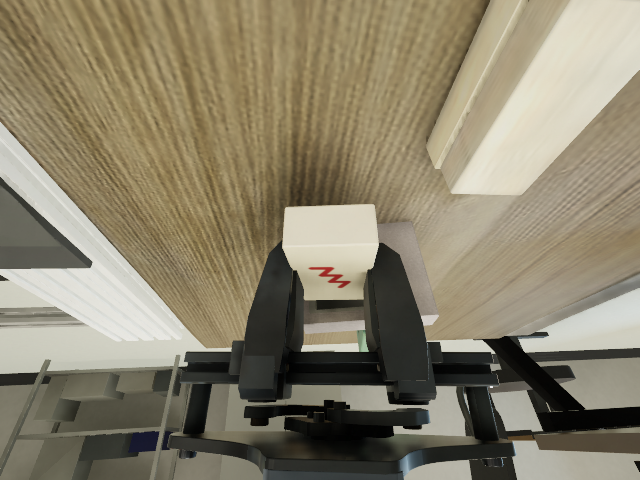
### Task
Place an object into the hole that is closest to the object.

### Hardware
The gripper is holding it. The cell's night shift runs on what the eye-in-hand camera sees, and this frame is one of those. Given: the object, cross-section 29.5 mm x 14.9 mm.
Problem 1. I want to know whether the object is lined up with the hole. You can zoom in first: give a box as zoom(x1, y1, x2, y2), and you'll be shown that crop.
zoom(240, 160, 410, 330)
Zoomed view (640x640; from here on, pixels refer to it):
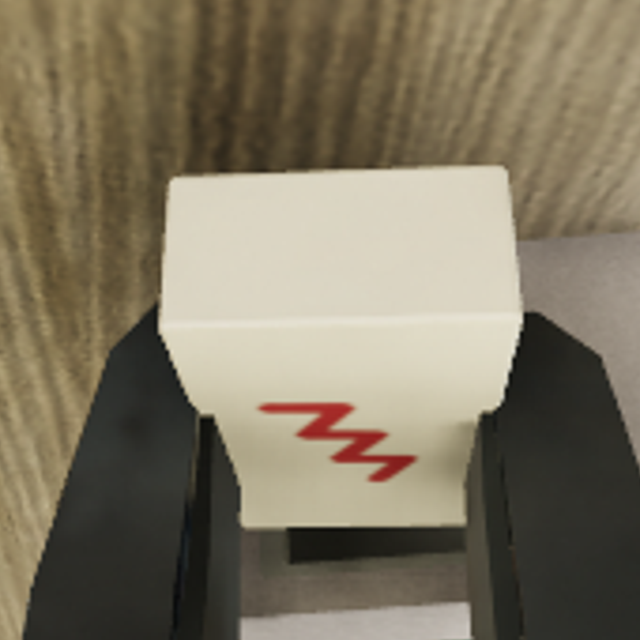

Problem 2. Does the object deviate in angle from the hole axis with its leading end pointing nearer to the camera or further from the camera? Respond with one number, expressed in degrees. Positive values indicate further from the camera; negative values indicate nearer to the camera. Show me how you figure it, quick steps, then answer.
If it were straight, the object would be seen about 25° from end-on
It's seen about 18° from end-on
Its rear end leans 25 - 18 = 7° nearer to the camera, so its leading end points further from the camera
=> 7

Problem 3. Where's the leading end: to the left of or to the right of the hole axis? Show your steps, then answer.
Leading end at (354, 472), hole at (394, 498)
Gap along the axis ≈ 8.6 mm
Pushed straight in, it lands at (356, 499)
Its miss has a component of 38.3 px to the left
Scale that way ≈ 7.3 px/mm
Offset = 38.3 / 7.3 = 5.2 mm
=> left

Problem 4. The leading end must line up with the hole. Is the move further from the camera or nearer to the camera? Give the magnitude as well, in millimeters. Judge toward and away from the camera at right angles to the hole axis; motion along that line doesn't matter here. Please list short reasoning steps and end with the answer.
Leading end at (354, 472), hole at (394, 498)
Gap along the axis ≈ 8.6 mm
Pushed straight in, it lands at (356, 499)
Its miss has a component of 0.2 px further from the camera
Scale that way ≈ 6.77 px/mm
Offset = 0.2 / 6.77 = 0.0 mm
=> 0.0 mm

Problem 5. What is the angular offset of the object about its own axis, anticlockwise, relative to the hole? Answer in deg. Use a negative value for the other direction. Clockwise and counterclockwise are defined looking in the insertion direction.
-3

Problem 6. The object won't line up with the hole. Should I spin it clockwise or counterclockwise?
Spin it 3° counterclockwise.

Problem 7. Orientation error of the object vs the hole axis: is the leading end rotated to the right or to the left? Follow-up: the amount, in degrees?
0°

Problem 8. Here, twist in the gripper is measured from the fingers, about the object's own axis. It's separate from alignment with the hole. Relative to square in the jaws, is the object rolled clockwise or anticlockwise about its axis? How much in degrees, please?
anticlockwise, 1°
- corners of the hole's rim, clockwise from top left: (279, 452), (499, 436), (518, 547), (284, 564)
